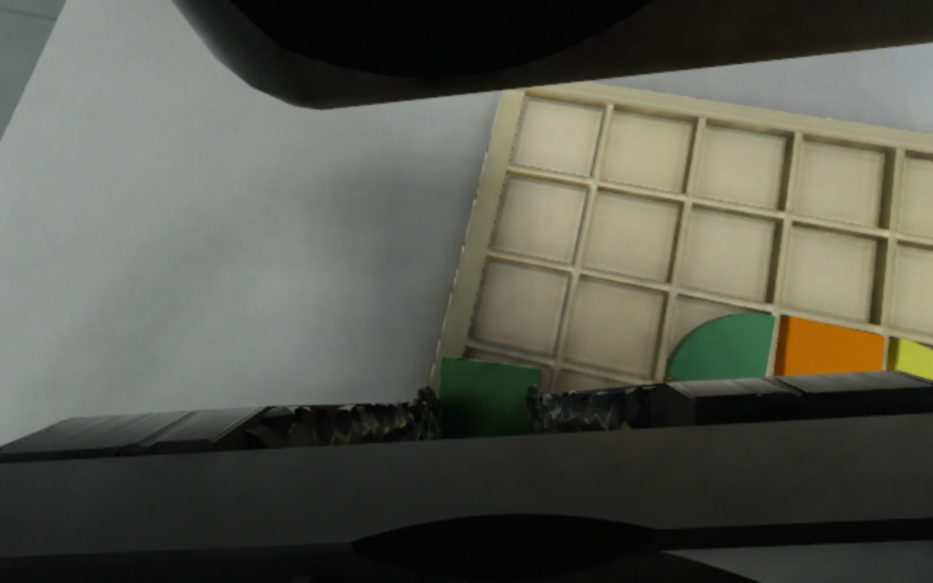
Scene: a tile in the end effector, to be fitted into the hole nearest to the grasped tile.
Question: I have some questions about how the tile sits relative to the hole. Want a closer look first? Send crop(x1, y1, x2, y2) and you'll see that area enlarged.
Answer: crop(350, 310, 560, 520)
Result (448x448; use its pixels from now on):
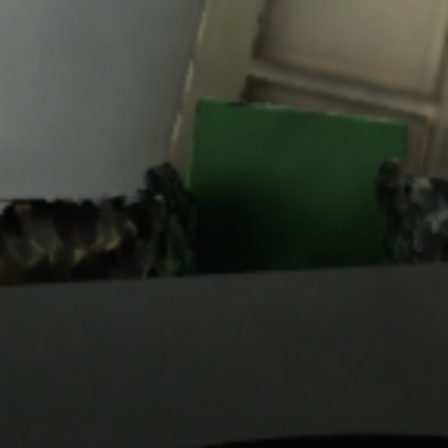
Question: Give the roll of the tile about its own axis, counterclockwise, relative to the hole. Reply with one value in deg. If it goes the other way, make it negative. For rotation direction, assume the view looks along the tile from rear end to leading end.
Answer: 6
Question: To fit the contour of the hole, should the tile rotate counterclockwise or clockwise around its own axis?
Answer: clockwise
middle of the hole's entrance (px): (316, 190)
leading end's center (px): (290, 213)
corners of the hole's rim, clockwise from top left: (244, 71), (433, 116), (393, 316), (199, 265)
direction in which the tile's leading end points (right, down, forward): [0.06, 0.15, 0.99]
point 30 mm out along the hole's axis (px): (321, 225)
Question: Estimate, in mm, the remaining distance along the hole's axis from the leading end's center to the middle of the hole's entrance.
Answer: Hard to tell when looking along the axis: probably 3 to 16 mm. A look from the side would help.
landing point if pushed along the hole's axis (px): (291, 199)
